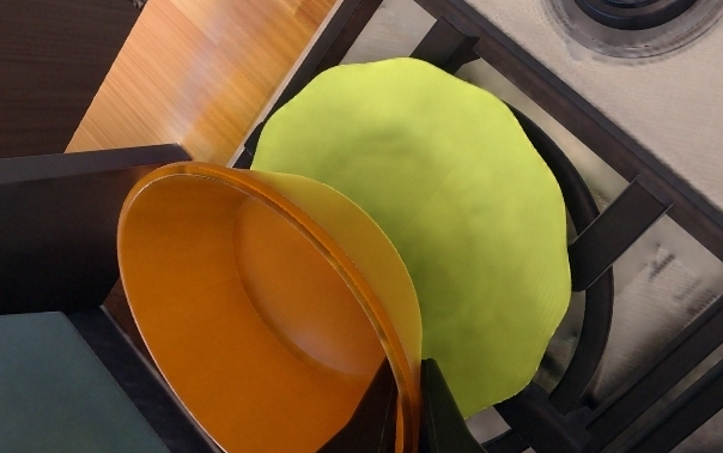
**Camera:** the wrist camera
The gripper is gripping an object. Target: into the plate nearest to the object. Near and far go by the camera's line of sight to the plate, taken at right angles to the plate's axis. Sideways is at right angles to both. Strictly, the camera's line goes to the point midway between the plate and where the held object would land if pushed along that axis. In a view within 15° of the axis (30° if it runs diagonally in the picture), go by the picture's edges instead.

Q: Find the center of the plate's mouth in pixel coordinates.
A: [376, 251]
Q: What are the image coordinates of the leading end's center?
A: [324, 281]
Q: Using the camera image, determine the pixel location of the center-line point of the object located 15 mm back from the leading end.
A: [281, 317]
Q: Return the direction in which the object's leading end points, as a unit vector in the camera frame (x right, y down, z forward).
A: [0.60, -0.41, 0.68]
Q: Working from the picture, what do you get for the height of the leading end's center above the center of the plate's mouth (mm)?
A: 36
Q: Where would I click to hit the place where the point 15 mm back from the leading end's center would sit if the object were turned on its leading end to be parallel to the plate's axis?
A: [288, 295]
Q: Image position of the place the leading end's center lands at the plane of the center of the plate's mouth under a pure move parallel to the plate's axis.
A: [391, 255]
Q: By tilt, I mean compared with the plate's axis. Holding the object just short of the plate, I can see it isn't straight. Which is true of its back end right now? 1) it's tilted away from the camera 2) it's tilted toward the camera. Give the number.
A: 1
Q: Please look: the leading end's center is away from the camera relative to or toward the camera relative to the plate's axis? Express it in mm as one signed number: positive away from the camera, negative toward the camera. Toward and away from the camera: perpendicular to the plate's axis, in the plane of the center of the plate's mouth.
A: -4
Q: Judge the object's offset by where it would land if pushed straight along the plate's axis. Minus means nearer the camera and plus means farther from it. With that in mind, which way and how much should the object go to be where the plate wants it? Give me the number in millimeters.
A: +4 mm
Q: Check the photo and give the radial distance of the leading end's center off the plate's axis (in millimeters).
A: 5
